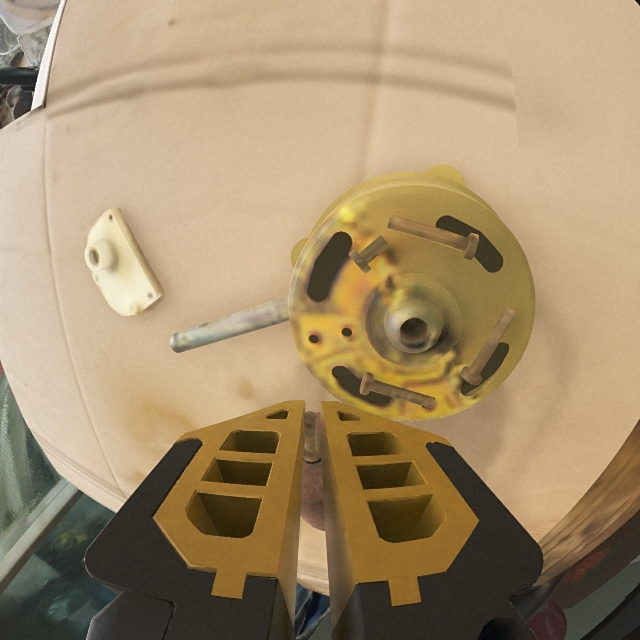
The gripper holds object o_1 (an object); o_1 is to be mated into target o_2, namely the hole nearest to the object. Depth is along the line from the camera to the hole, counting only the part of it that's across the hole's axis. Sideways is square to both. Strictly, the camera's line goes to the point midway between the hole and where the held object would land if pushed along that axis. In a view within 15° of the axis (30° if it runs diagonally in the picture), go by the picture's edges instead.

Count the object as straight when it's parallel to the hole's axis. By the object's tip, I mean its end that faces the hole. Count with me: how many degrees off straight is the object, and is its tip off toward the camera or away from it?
11 degrees, away from the camera.
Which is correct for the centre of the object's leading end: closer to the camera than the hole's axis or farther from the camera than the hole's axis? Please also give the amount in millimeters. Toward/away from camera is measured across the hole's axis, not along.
closer, 2.7 mm
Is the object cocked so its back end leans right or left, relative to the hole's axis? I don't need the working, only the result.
right
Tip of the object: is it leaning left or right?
Left.
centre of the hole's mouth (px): [313, 453]
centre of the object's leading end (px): [311, 453]
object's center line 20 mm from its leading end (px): [310, 423]
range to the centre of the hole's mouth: 11.8 cm
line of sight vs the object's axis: 26°
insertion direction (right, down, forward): [0.26, 0.78, 0.58]
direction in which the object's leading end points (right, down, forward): [0.00, 0.75, 0.66]
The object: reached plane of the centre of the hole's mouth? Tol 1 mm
no
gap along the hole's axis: 4.8 mm
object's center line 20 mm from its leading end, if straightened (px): [292, 419]
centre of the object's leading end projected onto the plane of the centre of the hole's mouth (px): [315, 460]
